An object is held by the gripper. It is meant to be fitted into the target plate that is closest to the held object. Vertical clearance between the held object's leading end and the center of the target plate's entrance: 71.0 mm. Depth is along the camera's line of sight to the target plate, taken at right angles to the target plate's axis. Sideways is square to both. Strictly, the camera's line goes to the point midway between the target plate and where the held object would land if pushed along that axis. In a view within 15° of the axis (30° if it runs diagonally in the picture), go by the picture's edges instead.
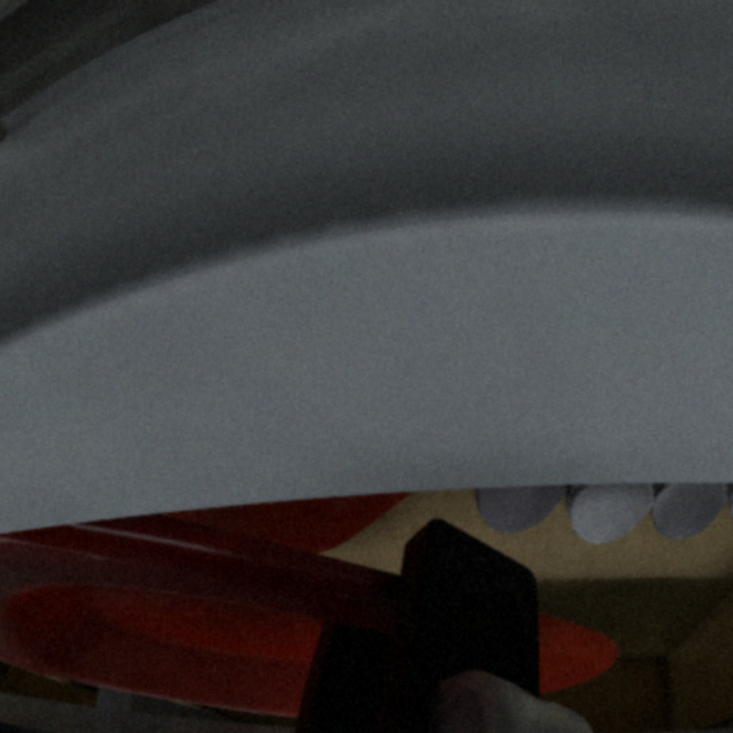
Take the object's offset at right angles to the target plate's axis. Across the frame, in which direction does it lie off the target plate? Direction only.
right

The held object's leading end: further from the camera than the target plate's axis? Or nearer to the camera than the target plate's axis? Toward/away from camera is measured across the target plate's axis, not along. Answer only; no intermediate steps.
nearer

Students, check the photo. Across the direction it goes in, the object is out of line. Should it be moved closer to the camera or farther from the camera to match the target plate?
Farther

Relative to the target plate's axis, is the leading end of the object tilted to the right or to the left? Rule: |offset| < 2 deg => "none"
none

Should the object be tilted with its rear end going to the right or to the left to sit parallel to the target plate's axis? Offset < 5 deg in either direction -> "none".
none
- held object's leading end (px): [246, 620]
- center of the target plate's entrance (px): [209, 458]
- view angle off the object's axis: 74 deg
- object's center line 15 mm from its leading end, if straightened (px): [238, 676]
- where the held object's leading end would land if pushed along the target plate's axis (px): [284, 404]
